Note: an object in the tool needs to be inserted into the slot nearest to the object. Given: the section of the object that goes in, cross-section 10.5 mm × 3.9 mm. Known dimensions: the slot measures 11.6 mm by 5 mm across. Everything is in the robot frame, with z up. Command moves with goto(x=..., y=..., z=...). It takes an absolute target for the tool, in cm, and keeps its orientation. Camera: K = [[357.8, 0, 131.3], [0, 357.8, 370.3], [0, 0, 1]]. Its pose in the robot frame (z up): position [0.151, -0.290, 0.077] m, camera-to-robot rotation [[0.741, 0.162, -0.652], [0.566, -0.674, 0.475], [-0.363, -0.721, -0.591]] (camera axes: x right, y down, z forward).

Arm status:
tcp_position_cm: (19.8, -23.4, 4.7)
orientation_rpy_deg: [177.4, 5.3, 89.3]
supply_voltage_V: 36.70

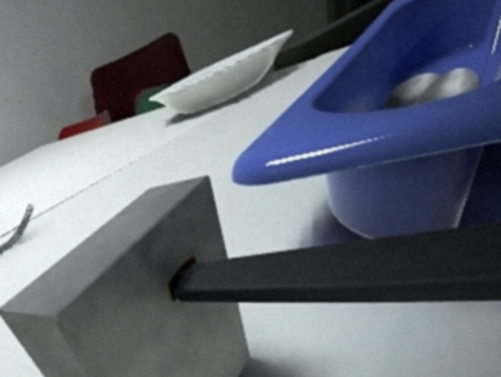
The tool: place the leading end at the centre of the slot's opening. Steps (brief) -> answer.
Now at (19.8, -23.4, 4.7)
Move by (-0.1, 0.2, 0.0)
x: 19.8 - 0.1 = 19.7
y: -23.4 + 0.2 = -23.2
z: 4.7 + 0.0 = 4.7
Answer: goto(x=19.7, y=-23.2, z=4.7)

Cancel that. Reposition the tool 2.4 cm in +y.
goto(x=19.8, y=-21.0, z=4.7)
